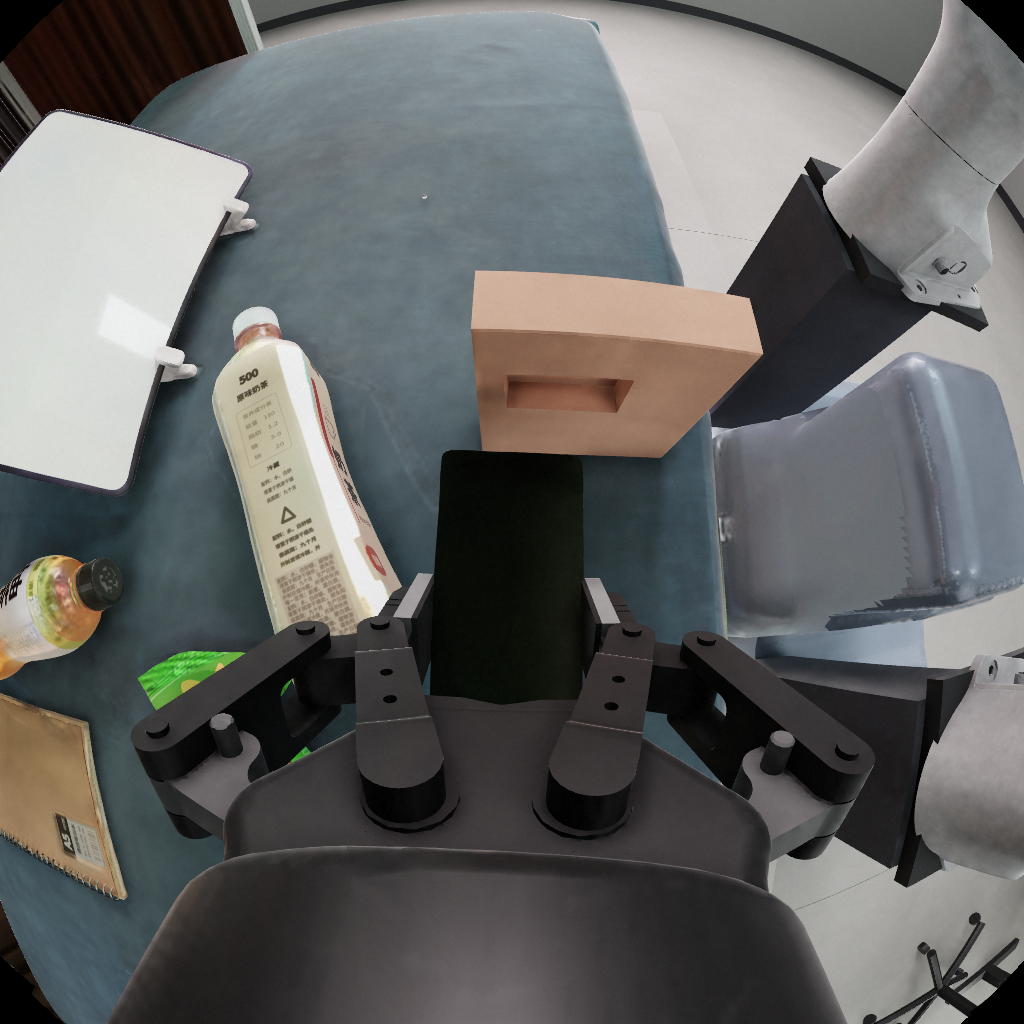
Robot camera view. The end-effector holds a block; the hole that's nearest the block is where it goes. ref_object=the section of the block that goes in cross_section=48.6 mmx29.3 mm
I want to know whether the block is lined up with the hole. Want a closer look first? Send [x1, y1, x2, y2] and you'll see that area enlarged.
[290, 330, 770, 810]
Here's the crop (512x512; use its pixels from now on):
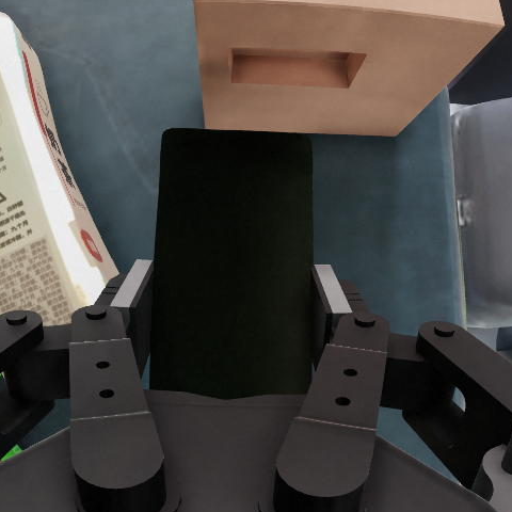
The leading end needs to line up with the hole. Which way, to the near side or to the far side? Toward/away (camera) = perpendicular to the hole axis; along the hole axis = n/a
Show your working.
Leading end at (235, 144), hole at (293, 68)
Gap along the axis ≈ 32.8 mm
Pushed straight in, it lands at (236, 59)
Its miss has a component of 9.4 px to the near side
Scale that way ≈ 1.21 px/mm
Offset = 9.4 / 1.21 = 7.8 mm
Answer: far side
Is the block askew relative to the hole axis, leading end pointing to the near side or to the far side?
far side
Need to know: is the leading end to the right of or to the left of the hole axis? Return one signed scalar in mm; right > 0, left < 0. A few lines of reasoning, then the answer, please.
Leading end at (235, 144), hole at (293, 68)
Gap along the axis ≈ 32.8 mm
Pushed straight in, it lands at (236, 59)
Its miss has a component of 56.6 px left
Scale that way ≈ 2.69 px/mm
Offset = 56.6 / 2.69 = 21.0 mm
Answer: -21.0
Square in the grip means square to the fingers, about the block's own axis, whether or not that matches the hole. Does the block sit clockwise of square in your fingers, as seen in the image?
Yes
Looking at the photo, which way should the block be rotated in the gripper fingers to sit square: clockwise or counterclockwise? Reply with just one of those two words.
counterclockwise
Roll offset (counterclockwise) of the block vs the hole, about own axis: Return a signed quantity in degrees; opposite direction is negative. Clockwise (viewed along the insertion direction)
-3
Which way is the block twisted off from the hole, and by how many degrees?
Clockwise, 3°
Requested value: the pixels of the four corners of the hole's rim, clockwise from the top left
(227, 46), (368, 53), (348, 88), (226, 83)
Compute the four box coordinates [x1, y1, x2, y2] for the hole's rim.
[226, 46, 368, 88]
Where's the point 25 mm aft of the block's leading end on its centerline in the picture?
(232, 215)
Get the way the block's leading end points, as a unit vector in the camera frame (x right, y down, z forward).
[0.03, -0.97, 0.25]
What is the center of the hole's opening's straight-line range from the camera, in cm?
19.2 cm
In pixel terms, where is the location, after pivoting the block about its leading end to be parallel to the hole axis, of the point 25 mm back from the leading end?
(233, 216)
